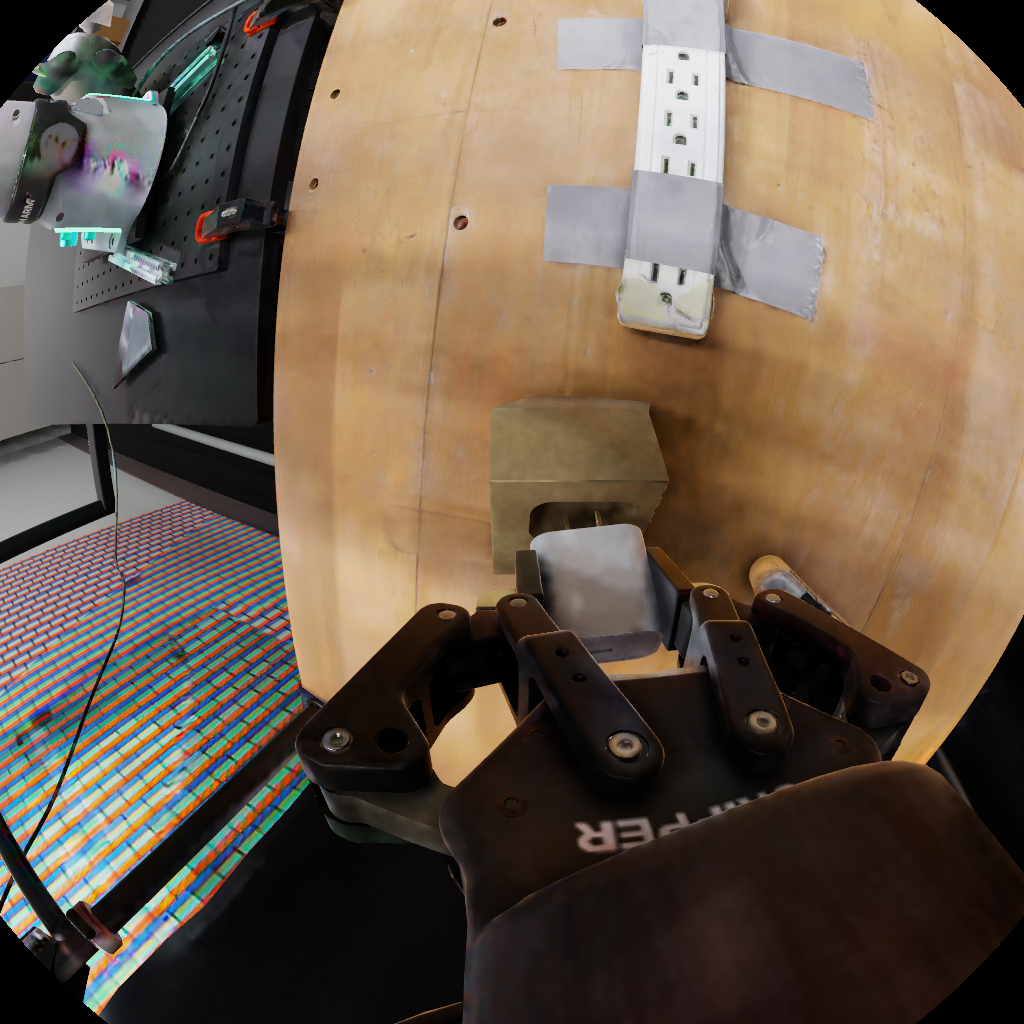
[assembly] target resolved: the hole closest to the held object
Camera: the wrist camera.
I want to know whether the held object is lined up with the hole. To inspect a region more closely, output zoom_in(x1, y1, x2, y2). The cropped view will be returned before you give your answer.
zoom_in(470, 400, 720, 650)
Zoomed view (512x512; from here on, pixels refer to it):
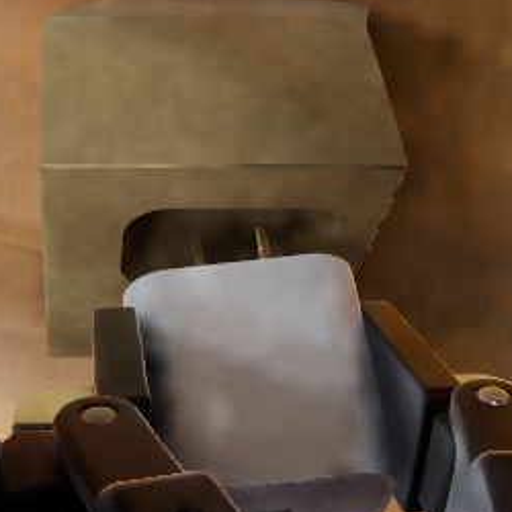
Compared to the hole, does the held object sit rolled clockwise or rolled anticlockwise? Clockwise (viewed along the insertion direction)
anticlockwise
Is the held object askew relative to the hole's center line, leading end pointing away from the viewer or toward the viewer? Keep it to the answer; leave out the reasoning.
away
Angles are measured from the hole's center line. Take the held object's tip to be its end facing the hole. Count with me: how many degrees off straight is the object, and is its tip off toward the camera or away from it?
3 degrees, away from the camera.
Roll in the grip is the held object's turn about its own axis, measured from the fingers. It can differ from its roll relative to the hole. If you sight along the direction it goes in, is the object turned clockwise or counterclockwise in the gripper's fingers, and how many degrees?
Counterclockwise, 9 degrees
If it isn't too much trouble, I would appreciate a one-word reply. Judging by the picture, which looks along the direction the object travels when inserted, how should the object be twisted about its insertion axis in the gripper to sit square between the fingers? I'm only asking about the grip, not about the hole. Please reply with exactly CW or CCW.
CW
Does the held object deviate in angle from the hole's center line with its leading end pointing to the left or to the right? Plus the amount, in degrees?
left, 1°
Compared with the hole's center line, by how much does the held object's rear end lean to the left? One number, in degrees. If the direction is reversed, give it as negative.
-1
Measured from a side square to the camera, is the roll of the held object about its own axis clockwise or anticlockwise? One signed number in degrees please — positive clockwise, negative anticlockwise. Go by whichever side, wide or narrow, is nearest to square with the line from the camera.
4
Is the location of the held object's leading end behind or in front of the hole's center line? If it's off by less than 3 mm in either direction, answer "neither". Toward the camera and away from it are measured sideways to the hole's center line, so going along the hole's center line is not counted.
in front
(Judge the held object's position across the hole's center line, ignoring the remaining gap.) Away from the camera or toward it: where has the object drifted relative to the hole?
Toward it
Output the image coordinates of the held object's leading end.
(228, 234)
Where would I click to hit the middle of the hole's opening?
(229, 250)
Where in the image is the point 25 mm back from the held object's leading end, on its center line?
(244, 344)
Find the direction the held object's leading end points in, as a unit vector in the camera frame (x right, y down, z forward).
[-0.02, -0.78, 0.62]
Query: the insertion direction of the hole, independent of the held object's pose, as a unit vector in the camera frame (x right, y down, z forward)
[-0.02, -0.82, 0.57]
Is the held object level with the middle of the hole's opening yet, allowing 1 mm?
yes
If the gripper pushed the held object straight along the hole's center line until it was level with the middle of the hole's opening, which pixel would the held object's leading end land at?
(228, 232)
